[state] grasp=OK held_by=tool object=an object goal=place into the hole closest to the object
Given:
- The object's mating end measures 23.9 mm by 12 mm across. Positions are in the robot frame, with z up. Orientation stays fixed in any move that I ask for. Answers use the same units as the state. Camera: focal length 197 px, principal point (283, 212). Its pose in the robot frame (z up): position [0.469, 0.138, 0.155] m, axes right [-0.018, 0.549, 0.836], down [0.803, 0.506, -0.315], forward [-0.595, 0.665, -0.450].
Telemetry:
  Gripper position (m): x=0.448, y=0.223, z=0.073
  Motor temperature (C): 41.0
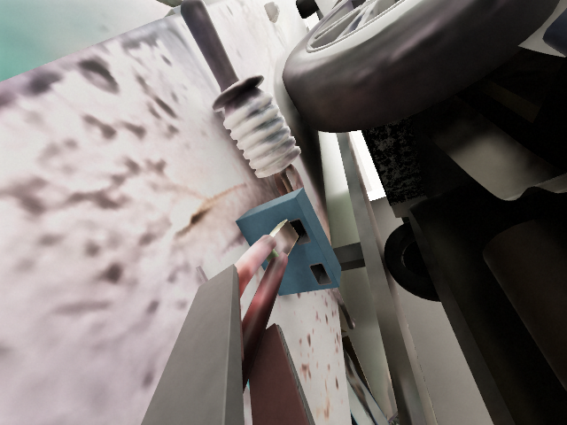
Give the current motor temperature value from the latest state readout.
41.0 C
